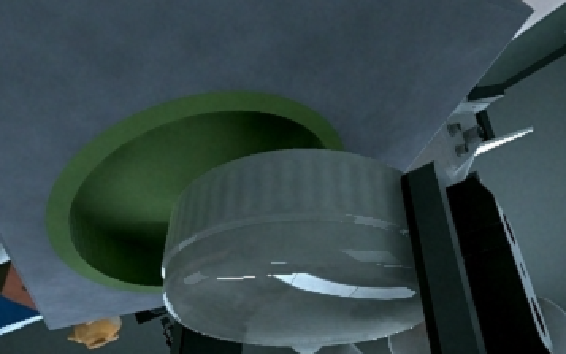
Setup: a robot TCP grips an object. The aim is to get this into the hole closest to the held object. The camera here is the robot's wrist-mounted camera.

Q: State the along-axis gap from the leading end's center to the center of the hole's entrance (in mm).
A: 15 mm

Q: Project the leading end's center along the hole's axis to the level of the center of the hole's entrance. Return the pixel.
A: [281, 198]

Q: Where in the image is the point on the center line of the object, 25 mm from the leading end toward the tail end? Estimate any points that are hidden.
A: [302, 324]

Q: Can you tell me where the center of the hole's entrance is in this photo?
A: [218, 221]

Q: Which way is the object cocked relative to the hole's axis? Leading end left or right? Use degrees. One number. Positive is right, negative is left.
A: 22

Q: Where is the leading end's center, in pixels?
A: [300, 237]

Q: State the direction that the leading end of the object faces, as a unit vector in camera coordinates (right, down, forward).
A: [-0.01, -0.89, 0.45]

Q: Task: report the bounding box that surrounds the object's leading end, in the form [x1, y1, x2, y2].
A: [170, 147, 430, 283]

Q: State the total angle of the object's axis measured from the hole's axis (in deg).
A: 22°
